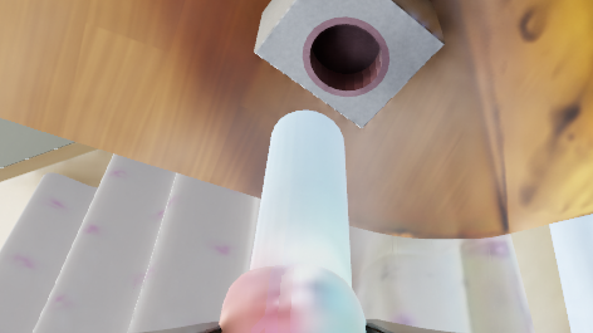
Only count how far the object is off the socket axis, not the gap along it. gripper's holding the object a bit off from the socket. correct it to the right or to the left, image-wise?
to the right

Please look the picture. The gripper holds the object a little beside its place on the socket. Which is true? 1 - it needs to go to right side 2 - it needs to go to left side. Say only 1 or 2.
1

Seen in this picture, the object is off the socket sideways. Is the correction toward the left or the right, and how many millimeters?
Toward the right, 13 mm

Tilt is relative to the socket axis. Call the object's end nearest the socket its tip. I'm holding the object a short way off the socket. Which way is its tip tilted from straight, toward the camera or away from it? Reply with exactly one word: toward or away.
away

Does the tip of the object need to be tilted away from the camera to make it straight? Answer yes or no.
no

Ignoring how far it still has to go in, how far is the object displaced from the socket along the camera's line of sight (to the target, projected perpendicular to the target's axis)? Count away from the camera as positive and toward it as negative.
+15 mm

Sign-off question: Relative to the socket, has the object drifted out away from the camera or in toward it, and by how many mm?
Out away from the camera, 15 mm
